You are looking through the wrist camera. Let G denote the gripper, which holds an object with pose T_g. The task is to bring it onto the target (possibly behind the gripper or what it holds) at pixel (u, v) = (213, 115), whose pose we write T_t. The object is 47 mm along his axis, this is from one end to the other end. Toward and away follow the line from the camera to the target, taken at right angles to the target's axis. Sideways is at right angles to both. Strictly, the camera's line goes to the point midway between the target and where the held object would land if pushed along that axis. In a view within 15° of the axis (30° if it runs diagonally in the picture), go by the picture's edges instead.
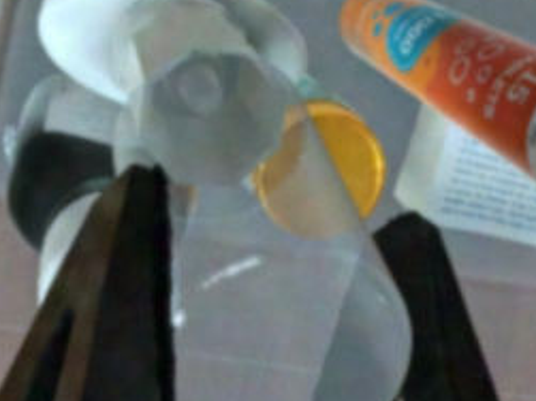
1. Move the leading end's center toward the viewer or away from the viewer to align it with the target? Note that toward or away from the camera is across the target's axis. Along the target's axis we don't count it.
toward
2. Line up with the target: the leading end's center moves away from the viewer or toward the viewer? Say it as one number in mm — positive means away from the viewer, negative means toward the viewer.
-1.4
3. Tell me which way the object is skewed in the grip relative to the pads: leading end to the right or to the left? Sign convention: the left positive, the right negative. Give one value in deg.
0
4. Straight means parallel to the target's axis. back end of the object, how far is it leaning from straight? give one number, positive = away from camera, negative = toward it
+11°
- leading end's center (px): (212, 139)
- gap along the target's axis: 5.7 mm
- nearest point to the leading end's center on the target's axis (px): (219, 126)
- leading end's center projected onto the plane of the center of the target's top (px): (206, 127)
